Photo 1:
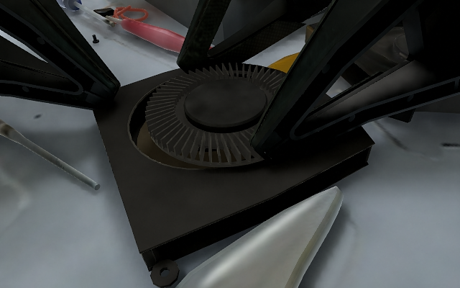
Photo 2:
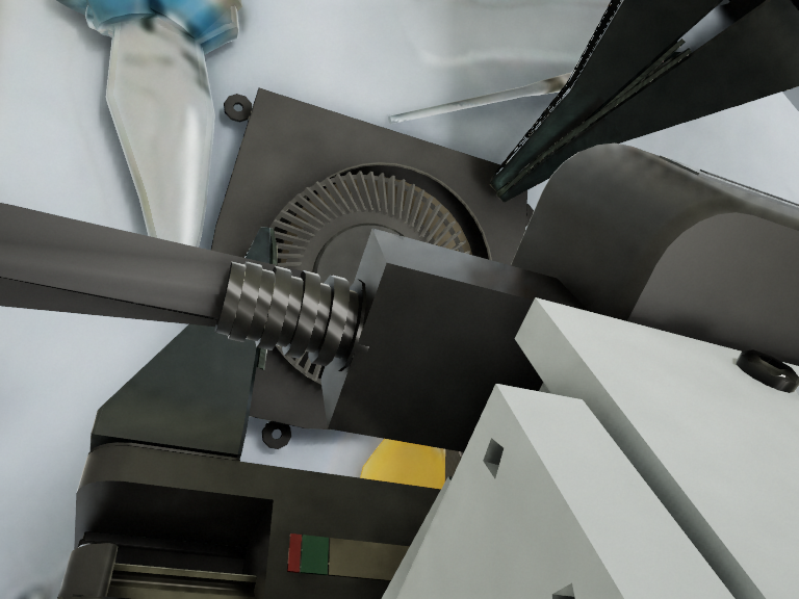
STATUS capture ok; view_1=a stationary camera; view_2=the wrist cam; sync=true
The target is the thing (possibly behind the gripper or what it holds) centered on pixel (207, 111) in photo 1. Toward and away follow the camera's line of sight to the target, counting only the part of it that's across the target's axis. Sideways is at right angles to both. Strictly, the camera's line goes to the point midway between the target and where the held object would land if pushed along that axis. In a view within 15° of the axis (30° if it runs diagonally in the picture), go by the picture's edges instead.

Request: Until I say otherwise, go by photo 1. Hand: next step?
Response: Shift the grasped object 7.3 mm left and 4.0 mm farther from the camera. Then push it straight in.
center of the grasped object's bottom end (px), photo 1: [226, 111]
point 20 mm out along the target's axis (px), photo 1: [200, 65]
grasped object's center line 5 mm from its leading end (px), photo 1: [225, 100]
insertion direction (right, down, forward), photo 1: [0.06, 0.73, 0.68]
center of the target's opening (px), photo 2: [391, 271]
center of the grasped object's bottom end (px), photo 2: [367, 283]
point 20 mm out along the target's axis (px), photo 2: [414, 258]
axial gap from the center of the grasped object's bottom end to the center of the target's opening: 2.2 mm
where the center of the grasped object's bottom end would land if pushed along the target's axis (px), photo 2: [365, 284]
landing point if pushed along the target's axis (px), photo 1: [226, 115]

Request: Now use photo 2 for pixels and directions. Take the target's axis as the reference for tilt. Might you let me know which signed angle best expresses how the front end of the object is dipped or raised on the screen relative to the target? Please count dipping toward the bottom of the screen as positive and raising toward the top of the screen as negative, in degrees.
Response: -2°
